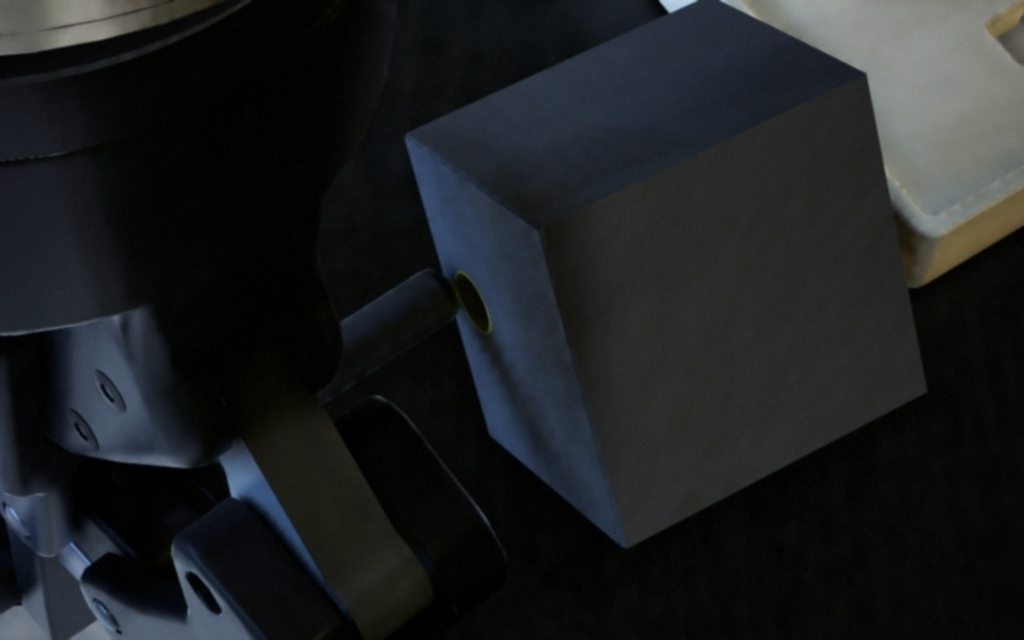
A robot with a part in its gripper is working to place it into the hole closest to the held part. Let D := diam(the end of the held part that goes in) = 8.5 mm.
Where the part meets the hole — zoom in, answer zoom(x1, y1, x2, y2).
zoom(310, 160, 540, 390)
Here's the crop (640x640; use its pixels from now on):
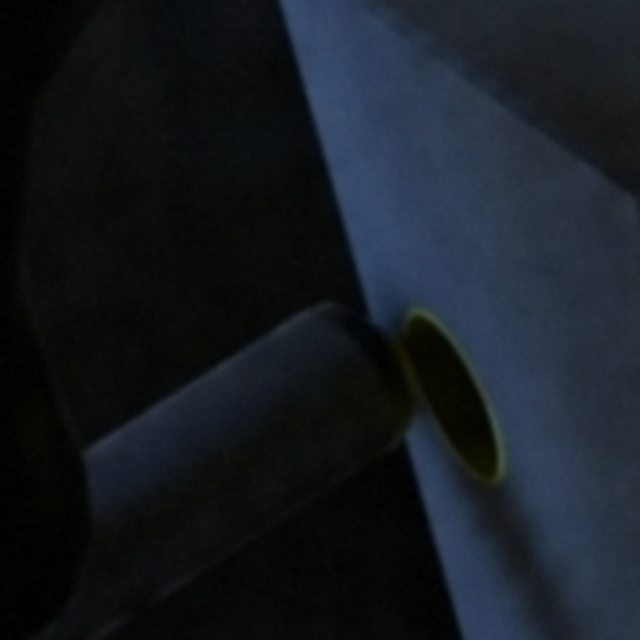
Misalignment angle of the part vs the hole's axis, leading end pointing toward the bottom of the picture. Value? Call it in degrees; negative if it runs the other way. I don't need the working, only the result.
-7
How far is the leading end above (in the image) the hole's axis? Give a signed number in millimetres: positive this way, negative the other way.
+3.5
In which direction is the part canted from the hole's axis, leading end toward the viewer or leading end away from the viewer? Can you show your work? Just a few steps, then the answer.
If it were straight, the part would be seen about 73° from end-on
It's seen about 63° from end-on
Its tail end leans 73 - 63 = 10° toward the viewer, so its leading end points away from the viewer
=> Away
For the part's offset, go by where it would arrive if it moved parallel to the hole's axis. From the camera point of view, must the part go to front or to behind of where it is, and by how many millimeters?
To front, 2.5 mm
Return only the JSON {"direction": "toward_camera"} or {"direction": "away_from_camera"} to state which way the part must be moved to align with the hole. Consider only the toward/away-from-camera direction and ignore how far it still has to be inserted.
{"direction": "toward_camera"}
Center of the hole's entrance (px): [453, 396]
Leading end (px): [394, 350]
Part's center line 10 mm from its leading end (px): [249, 443]
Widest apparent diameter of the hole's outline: 179 px
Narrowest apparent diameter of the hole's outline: 53 px
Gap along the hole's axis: 1.0 mm
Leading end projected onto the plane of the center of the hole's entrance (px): [411, 342]
